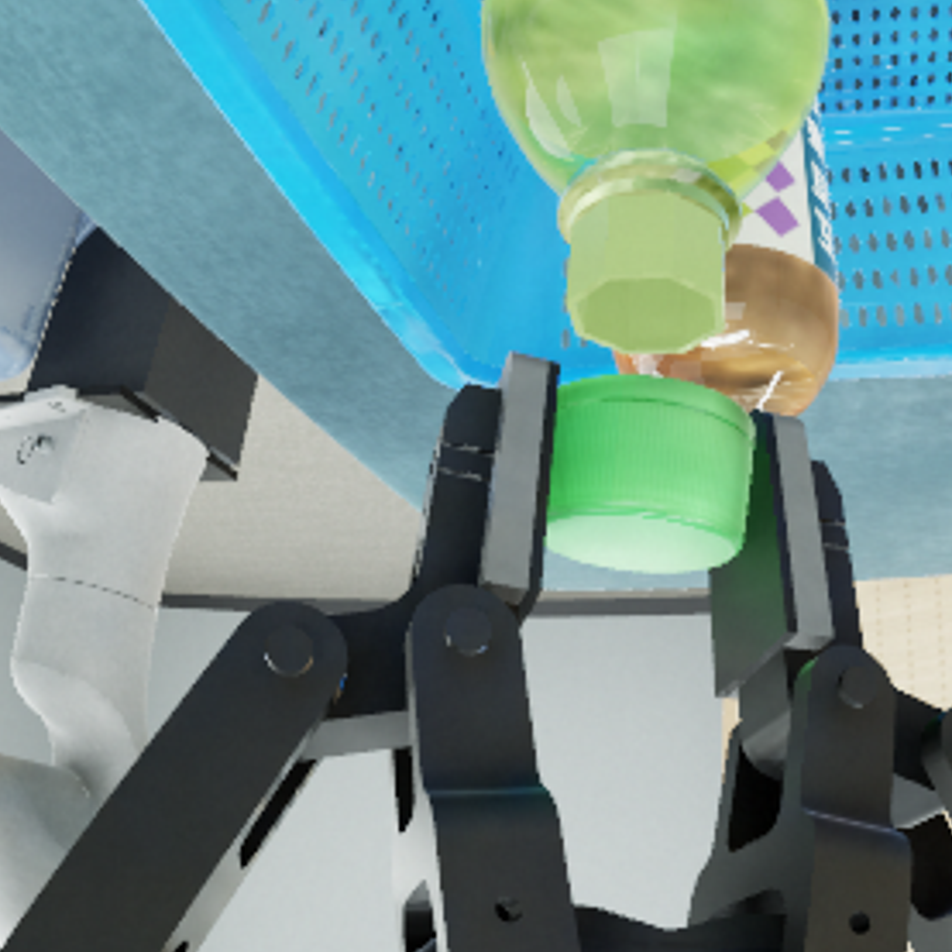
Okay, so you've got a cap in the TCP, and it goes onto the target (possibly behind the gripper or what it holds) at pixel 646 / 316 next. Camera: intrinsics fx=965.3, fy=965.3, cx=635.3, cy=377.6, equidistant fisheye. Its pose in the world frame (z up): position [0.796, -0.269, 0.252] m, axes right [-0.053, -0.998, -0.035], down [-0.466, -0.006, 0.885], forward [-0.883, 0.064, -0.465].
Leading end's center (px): (646, 422)
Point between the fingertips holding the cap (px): (638, 456)
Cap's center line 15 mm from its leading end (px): (636, 522)
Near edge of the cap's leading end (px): (648, 373)

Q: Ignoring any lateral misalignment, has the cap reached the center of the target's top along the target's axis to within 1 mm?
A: No
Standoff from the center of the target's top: 19 mm
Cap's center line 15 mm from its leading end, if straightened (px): (643, 521)
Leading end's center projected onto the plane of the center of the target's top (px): (650, 310)
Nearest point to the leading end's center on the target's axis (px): (643, 427)

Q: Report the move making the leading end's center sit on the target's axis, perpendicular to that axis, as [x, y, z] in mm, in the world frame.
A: [-1.8, 0.6, 0.0]

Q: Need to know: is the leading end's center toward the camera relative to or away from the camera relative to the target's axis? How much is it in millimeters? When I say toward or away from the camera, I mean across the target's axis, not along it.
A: Toward, 2 mm

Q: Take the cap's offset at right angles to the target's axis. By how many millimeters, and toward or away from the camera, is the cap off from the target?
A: 2 mm toward the camera.

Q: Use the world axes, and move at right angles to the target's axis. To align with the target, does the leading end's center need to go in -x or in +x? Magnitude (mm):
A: -x, 2 mm

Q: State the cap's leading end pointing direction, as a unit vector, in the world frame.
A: [0.01, -0.06, -1.00]

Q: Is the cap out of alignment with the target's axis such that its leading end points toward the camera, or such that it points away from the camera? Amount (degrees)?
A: Toward, 1°

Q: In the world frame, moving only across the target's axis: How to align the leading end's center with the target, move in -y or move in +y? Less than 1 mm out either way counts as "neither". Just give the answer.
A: neither

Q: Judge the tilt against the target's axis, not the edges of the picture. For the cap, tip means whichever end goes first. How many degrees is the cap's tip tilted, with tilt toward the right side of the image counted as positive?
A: 3°
